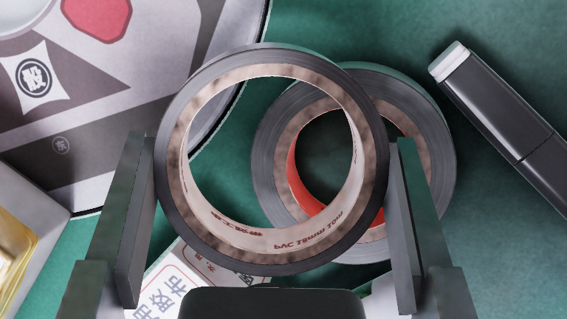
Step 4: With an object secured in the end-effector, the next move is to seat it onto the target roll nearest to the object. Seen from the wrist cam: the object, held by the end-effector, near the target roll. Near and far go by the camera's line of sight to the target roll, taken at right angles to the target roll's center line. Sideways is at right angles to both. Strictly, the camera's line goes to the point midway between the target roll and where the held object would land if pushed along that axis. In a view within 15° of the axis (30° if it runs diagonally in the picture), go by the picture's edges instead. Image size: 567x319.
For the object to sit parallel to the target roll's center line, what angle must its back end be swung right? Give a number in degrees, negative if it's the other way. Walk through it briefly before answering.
Leading end at [270, 150]
10 mm back along its center line: [271, 159]
If it were straight, that would be at [263, 161]
The difference has a component of 7.0 px right
At about 3.81 px/mm, that's 7.0 / 3.81 = 1.8 mm
Its back end leans asin(1.8 / 10) = 10° that way, so its leading end points left
Final answer: -10

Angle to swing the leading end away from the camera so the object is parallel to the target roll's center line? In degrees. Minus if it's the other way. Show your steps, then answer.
Leading end at [270, 150]
10 mm back along its center line: [271, 159]
If it were straight, that would be at [263, 161]
The difference has a component of 4.0 px towards the camera
At about 3.59 px/mm, that's 4.0 / 3.59 = 1.1 mm
Its back end leans asin(1.1 / 10) = 6° that way, so its leading end points away from the camera
Final answer: -6
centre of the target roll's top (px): [350, 171]
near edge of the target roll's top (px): [394, 76]
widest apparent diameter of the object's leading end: 214 px
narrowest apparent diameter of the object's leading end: 206 px
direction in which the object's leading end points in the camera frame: [-0.04, -0.26, 0.97]

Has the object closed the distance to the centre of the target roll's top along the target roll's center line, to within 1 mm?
no
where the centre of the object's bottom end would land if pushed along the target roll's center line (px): [282, 134]
